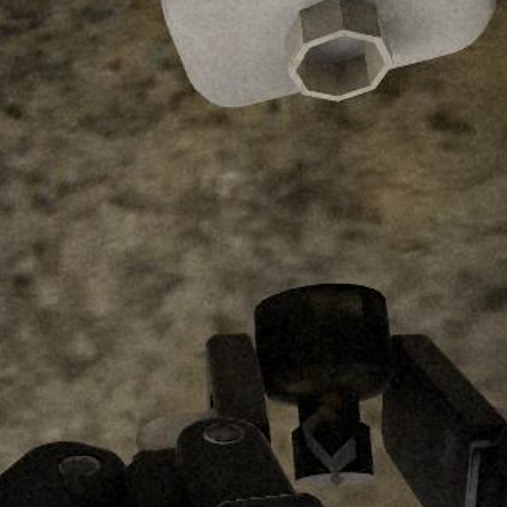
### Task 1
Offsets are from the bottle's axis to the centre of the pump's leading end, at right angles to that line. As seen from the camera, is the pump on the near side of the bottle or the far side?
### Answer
far

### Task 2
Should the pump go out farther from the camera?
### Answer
No

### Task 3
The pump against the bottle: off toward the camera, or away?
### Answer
away

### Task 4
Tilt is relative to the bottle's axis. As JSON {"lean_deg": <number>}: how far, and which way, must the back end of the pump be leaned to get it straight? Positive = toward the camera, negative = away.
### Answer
{"lean_deg": 11}

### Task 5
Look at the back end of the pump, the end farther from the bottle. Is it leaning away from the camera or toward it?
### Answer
Away

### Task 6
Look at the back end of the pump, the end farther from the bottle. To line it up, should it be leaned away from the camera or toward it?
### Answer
Toward it

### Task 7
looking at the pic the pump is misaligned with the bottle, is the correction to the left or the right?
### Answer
to the right
